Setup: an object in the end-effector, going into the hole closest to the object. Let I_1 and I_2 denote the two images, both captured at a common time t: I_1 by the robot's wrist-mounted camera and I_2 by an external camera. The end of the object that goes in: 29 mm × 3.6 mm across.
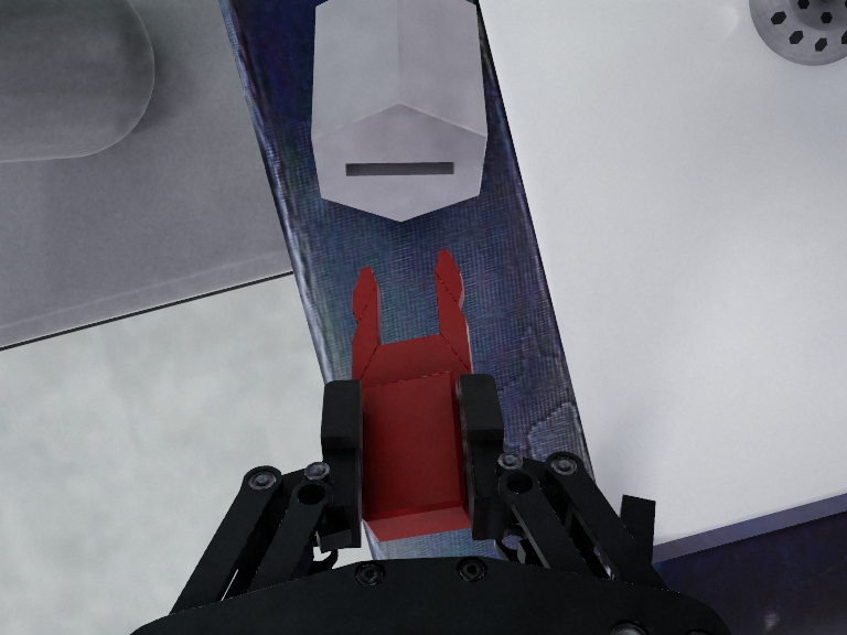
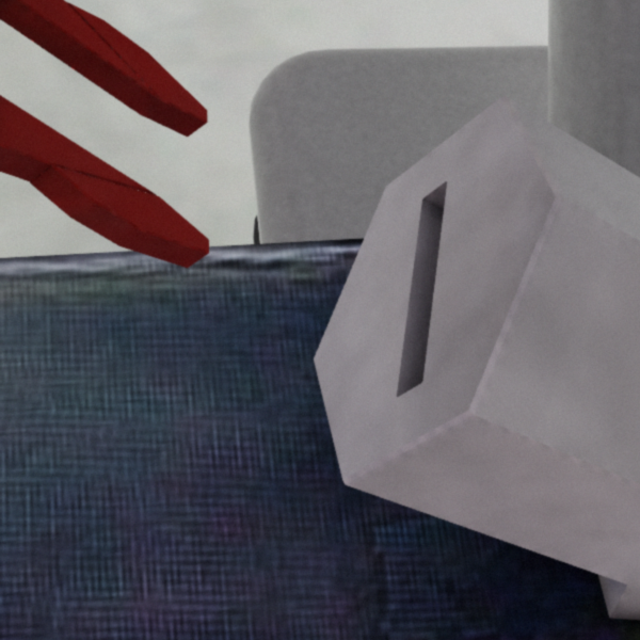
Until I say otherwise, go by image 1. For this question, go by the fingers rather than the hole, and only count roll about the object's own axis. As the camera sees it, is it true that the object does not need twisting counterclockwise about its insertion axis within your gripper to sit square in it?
Yes
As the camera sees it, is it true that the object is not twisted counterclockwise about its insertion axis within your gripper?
No
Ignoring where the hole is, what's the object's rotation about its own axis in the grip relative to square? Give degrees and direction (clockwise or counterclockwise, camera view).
15° counterclockwise
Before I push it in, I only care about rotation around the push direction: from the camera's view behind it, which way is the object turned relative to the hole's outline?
Counterclockwise
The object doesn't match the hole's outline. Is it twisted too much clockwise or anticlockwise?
anticlockwise
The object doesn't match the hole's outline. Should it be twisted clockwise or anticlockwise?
clockwise
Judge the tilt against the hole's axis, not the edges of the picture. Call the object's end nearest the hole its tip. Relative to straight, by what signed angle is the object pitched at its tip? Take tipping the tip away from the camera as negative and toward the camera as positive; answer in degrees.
-14°
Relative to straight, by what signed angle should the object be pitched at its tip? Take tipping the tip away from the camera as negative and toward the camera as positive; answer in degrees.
+14°
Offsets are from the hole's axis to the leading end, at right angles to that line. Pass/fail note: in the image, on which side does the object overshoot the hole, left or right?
Right
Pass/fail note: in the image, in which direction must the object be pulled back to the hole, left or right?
Left
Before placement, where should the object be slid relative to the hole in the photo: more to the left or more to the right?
It should be slid more to the left.
